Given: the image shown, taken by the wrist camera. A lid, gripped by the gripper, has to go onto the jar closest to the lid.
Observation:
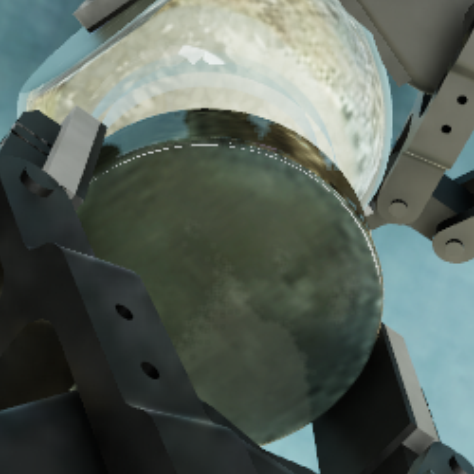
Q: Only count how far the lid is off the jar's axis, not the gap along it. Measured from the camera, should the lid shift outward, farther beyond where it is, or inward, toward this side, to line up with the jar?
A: Inward
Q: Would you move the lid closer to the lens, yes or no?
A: Yes
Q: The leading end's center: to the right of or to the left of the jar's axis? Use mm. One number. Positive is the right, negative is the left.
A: 0.3
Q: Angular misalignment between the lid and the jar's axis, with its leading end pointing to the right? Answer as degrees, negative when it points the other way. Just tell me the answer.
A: 0
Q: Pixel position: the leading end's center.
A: [206, 265]
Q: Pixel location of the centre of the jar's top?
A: [206, 206]
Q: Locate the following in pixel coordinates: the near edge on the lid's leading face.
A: [210, 106]
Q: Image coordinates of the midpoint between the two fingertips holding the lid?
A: [214, 263]
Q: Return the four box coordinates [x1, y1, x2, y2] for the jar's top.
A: [65, 72, 343, 327]
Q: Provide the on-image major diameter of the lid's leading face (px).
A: 333 px
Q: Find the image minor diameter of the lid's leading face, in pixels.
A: 296 px
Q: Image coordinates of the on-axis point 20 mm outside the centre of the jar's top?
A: [205, 246]
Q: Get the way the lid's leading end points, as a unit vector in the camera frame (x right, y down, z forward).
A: [-0.06, -0.37, 0.93]
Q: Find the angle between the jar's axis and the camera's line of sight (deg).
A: 23 degrees
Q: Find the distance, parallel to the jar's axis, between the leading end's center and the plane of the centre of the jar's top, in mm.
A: 22.8 mm
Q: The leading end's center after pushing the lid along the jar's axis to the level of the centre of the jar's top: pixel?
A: [207, 218]
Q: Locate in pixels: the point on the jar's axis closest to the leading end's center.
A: [205, 252]
